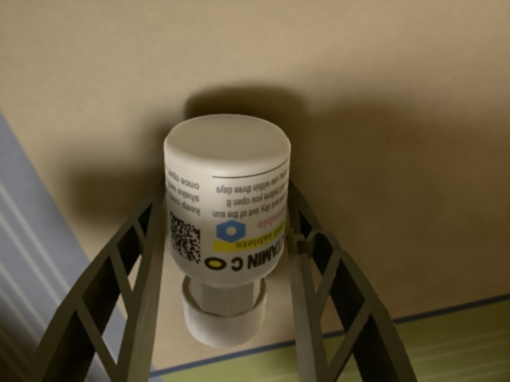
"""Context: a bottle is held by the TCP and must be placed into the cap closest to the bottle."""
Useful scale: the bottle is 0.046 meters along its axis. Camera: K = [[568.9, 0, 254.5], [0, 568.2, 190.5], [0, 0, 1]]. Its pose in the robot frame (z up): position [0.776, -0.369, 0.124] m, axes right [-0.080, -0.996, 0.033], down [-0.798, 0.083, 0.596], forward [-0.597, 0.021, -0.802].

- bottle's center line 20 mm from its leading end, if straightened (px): [226, 235]

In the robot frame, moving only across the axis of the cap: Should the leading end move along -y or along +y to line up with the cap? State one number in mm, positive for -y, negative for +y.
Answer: -0.4
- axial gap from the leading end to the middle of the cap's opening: 1.9 mm
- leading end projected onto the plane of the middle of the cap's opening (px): [225, 298]

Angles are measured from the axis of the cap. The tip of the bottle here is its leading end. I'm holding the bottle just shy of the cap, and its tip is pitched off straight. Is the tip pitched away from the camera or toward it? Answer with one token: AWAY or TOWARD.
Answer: TOWARD

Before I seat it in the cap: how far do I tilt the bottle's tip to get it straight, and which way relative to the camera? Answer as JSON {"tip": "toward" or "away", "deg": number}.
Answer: {"tip": "away", "deg": 6}

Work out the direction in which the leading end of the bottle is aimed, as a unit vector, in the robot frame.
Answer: [-0.99, 0.12, 0.12]

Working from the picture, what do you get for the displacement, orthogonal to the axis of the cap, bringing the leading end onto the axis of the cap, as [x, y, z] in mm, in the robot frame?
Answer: [0.0, 0.4, -5.0]

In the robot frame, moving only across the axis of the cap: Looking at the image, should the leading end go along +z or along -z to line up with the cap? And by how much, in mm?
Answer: 5.0 mm -z
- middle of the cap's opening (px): [224, 284]

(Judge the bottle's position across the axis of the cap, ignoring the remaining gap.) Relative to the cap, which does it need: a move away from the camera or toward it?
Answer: away

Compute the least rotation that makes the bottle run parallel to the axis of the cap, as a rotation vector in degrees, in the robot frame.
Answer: [-1, -6, 0]
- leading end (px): [225, 293]
